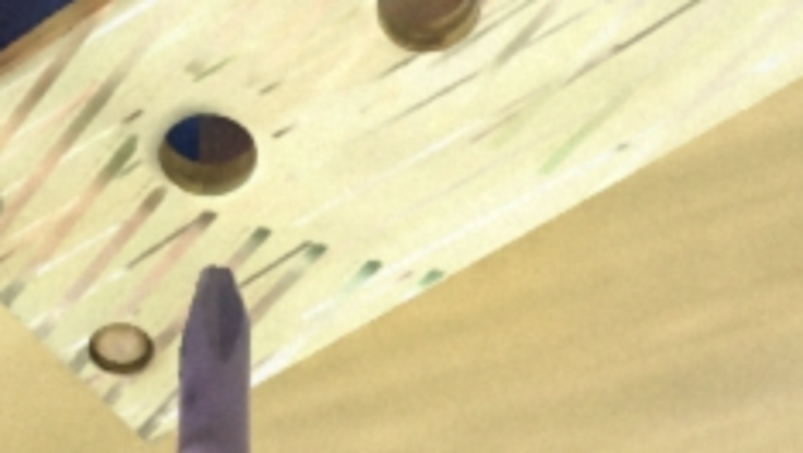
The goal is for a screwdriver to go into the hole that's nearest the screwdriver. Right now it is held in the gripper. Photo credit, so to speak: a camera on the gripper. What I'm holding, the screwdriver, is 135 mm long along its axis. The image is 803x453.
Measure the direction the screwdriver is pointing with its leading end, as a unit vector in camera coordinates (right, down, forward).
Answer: [0.00, -0.67, 0.74]
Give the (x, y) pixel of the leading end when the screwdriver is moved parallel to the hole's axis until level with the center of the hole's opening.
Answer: (218, 179)
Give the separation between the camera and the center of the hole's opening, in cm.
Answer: 26.6 cm
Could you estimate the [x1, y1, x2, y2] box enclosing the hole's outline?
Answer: [160, 115, 256, 196]
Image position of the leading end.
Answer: (216, 274)
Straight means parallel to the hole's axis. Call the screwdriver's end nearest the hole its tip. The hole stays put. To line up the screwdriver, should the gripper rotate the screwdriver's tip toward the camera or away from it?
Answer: Rotate the tip 3.4° away from the camera.
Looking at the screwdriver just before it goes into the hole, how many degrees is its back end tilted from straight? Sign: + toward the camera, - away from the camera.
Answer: -3.4°
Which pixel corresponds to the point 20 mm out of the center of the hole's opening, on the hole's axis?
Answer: (205, 232)
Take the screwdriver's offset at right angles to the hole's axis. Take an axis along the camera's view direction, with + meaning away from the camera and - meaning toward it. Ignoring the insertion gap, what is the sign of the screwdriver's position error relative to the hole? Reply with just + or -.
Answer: +
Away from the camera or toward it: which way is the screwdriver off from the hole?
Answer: away
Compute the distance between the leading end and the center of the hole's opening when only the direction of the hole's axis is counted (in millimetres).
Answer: 24.4
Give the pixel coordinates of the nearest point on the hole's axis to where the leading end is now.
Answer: (205, 250)
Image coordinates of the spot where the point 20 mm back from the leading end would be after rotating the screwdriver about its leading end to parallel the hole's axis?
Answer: (214, 364)
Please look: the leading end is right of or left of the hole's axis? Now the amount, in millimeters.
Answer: 1.7 mm right
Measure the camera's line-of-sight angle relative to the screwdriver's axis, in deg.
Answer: 40.1
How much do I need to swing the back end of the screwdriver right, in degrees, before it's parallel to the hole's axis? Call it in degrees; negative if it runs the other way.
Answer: -0.3
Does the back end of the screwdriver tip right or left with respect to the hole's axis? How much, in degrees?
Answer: 0.3 deg right
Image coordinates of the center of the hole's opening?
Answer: (208, 156)
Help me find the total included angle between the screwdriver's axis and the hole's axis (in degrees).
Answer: 3.4
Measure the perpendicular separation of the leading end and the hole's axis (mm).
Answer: 4.5
